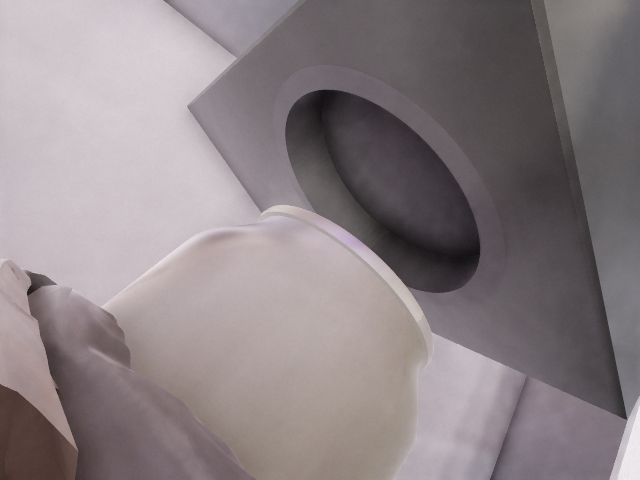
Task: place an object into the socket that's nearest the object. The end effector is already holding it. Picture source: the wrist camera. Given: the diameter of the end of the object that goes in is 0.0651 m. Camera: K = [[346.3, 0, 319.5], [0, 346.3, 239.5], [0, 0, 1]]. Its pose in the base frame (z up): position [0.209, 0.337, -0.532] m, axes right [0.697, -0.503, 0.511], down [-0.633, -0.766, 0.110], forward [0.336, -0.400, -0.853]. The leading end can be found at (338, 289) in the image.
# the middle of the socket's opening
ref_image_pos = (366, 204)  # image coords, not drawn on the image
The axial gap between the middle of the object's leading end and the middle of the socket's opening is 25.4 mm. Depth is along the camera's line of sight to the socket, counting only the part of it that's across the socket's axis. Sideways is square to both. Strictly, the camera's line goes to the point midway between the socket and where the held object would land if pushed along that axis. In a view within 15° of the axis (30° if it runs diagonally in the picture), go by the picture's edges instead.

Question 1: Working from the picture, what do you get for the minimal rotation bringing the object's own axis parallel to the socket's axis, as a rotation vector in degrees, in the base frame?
[0, -6, 1]
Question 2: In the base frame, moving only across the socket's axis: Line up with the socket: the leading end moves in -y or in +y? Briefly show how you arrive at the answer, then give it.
Move down in the image ≈ -11.4 mm, along [0.00, -0.87, 0.50]
Move away from the camera ≈ 3.9 mm, along [0.00, -0.50, -0.87]
y: -11.4 × -0.87 + 3.9 × -0.5 = 8.0 mm
Answer: +y
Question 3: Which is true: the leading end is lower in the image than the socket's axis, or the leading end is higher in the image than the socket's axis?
Lower
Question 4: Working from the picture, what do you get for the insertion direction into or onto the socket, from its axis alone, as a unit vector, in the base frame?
[1.00, 0.00, 0.00]
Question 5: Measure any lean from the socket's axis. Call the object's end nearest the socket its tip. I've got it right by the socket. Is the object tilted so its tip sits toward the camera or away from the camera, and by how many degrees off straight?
Tip away from the camera, 6°
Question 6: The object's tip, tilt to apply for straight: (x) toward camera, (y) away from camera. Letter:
x
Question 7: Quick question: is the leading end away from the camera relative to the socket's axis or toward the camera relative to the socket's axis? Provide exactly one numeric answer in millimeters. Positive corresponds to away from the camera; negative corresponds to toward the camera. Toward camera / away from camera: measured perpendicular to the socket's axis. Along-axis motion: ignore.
-3.9
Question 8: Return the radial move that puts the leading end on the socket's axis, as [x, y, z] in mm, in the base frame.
[0.0, 7.9, -9.0]
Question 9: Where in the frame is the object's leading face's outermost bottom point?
(415, 365)
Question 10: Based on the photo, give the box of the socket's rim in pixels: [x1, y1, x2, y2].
[285, 89, 480, 292]
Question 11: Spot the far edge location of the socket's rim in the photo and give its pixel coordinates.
(338, 238)
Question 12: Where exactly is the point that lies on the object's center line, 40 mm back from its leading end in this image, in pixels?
(218, 422)
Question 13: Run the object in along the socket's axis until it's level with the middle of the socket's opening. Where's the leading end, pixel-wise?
(399, 228)
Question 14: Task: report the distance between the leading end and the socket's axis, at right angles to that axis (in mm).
12.0 mm
